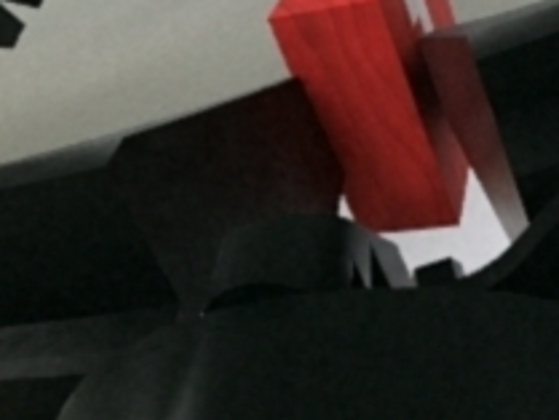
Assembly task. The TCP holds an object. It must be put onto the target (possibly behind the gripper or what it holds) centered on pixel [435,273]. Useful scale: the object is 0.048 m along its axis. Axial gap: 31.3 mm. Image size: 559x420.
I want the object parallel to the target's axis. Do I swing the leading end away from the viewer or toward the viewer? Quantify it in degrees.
2° away

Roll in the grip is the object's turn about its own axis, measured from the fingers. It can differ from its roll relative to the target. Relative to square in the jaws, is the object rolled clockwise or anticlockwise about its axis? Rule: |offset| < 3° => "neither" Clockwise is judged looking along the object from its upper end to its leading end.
Clockwise

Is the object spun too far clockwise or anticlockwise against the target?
clockwise

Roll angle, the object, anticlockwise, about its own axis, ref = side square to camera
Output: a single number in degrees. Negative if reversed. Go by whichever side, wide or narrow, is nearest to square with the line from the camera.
-21

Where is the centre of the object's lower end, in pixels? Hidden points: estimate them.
[426, 164]

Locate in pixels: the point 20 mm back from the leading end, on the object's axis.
[396, 84]

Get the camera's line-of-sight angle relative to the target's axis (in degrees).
45

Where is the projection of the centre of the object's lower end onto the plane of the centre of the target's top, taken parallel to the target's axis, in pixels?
[463, 265]
